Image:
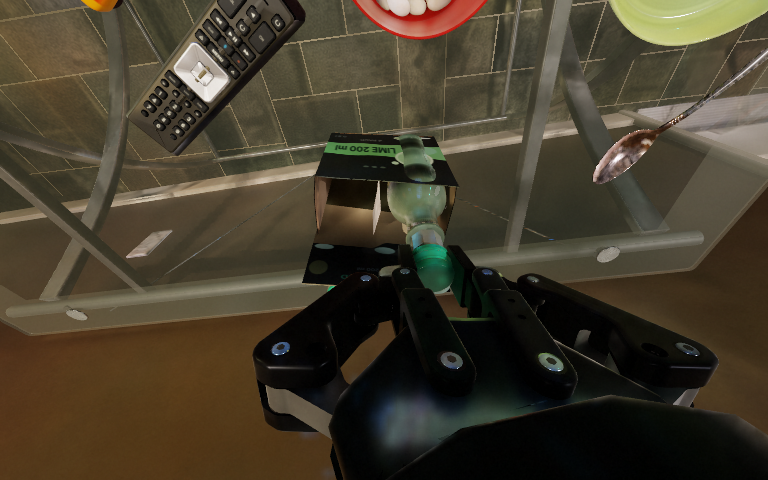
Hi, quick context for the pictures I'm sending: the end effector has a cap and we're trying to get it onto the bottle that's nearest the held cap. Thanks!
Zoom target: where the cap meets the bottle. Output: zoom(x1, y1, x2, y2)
zoom(380, 190, 480, 290)
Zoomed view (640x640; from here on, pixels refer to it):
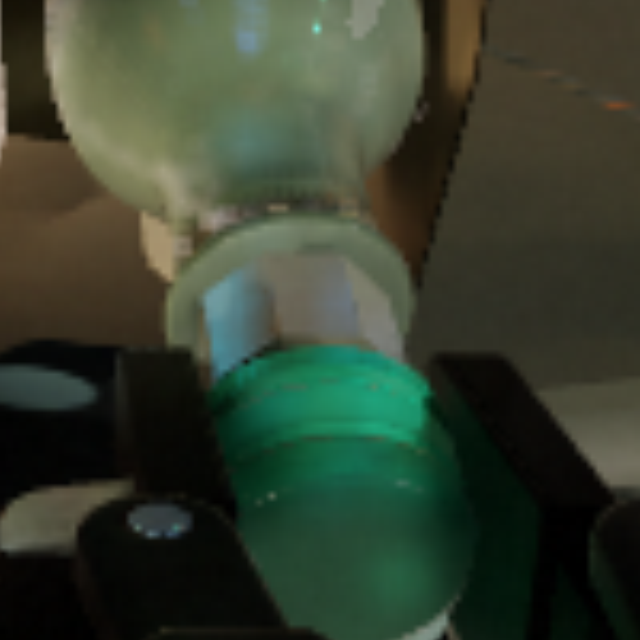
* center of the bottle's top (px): [308, 409]
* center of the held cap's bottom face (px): [311, 443]
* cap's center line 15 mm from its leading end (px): [334, 561]
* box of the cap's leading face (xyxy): [177, 342, 446, 534]
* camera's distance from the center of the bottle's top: 17.0 cm
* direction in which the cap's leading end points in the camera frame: [-0.01, -0.65, 0.76]
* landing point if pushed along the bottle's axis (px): [302, 398]
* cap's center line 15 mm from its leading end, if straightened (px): [335, 560]
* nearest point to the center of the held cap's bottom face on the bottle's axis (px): [318, 454]
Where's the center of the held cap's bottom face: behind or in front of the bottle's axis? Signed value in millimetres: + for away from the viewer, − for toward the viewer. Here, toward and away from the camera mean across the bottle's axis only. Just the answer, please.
-1.7
